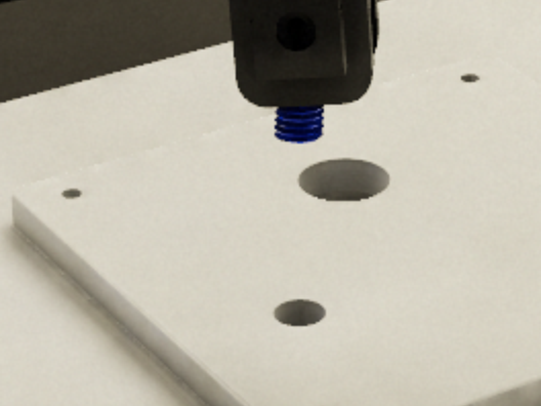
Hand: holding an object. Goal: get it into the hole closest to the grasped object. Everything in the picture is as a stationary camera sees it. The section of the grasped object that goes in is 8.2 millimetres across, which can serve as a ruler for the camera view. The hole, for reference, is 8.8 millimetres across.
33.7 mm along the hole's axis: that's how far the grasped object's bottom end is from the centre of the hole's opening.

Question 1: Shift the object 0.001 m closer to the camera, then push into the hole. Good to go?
Not yet. Swing the object's tail end 4° left and 7° closer to the camera, pivoting on its bottom. Then make that move, and push it straight in.
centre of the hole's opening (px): (299, 312)
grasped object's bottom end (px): (298, 135)
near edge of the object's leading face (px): (298, 143)
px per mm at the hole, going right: 5.8
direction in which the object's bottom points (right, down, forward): [-0.04, 0.93, 0.37]
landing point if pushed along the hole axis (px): (302, 309)
